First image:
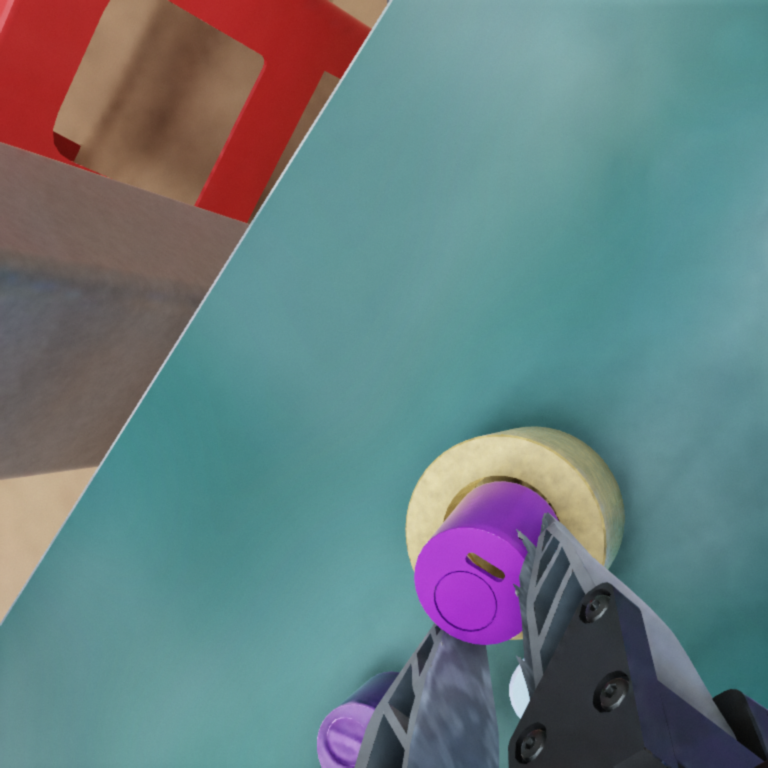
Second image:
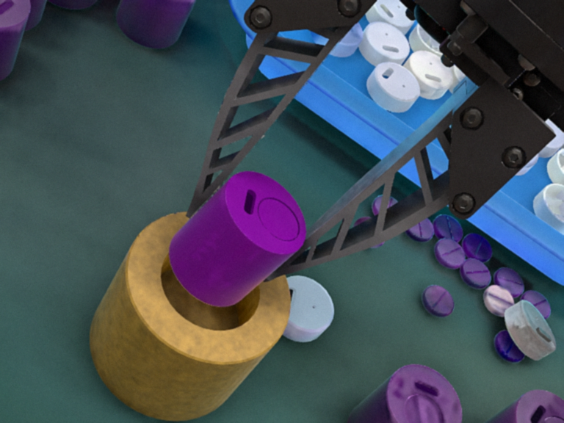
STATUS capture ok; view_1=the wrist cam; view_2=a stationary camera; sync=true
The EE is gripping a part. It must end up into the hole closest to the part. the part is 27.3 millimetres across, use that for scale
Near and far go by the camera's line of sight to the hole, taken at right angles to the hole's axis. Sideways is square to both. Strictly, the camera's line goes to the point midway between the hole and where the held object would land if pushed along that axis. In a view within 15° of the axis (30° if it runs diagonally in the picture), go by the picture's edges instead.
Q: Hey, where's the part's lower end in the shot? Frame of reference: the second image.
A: (208, 266)

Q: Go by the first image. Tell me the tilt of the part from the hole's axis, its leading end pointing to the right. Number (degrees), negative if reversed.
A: +1

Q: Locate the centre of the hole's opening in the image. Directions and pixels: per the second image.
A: (211, 283)

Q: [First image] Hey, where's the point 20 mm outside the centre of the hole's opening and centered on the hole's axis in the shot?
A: (479, 551)

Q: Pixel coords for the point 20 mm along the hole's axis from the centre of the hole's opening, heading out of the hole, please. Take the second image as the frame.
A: (235, 248)

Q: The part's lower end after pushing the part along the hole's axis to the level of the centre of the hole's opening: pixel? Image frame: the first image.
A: (512, 529)

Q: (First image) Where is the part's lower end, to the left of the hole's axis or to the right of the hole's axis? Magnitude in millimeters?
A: 2.9 mm right

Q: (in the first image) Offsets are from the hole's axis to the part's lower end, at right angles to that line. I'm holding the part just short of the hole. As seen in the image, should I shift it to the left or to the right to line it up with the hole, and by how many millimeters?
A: To the left, 2.9 mm

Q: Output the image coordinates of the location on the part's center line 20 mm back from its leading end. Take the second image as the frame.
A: (246, 230)

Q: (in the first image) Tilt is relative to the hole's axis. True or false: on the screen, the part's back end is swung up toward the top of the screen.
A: False

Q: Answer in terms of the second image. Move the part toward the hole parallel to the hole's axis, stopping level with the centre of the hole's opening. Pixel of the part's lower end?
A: (202, 275)

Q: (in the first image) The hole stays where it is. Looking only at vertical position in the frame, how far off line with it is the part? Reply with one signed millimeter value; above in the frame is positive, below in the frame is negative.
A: +2.1 mm

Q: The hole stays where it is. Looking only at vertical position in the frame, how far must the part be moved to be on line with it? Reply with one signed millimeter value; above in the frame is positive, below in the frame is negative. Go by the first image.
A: -2.1 mm

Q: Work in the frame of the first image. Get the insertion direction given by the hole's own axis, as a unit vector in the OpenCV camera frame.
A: [0.37, 0.00, 0.93]

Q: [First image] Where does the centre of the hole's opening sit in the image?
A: (500, 537)

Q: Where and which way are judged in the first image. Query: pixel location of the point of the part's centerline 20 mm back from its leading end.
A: (485, 567)

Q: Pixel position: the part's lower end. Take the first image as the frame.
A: (507, 533)

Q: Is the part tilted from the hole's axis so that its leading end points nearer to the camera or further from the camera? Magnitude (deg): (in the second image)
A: 9 deg nearer
